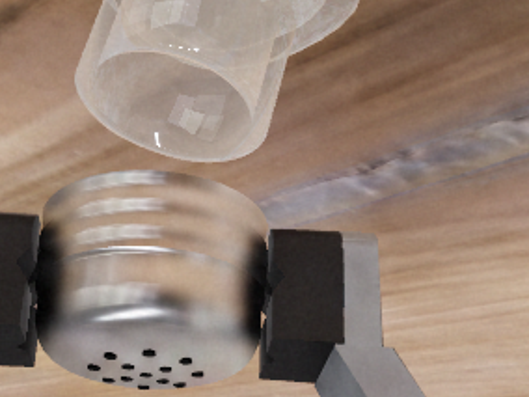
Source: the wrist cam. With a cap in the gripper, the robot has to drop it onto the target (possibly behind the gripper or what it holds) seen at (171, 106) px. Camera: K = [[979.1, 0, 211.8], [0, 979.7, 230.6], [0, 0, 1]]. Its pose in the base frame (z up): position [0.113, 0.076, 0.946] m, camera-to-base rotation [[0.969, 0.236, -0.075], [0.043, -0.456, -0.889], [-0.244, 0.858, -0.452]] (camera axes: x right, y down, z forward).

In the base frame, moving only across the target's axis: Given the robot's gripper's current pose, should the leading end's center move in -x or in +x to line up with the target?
-x
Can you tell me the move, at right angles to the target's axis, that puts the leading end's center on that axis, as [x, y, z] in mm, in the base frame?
[-2.7, 3.8, 0.0]
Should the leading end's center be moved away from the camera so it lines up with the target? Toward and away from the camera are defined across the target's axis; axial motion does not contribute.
No
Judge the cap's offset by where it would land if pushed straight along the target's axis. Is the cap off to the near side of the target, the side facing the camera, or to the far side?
far
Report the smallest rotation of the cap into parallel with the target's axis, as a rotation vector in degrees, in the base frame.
[0, -12, 0]
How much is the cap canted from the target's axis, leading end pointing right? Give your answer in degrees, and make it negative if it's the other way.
-12.3
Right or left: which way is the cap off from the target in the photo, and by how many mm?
Right, 3.2 mm
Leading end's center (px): (155, 227)
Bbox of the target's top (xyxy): [75, 39, 267, 162]
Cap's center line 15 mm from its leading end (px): (149, 323)
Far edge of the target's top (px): (156, 154)
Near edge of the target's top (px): (188, 48)
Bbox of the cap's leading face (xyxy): [42, 170, 267, 273]
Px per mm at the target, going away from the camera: 3.6
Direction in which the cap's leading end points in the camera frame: [0.03, -0.89, 0.45]
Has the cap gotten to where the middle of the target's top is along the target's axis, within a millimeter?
No
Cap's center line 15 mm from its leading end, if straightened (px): (126, 319)
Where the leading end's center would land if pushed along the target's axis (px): (187, 124)
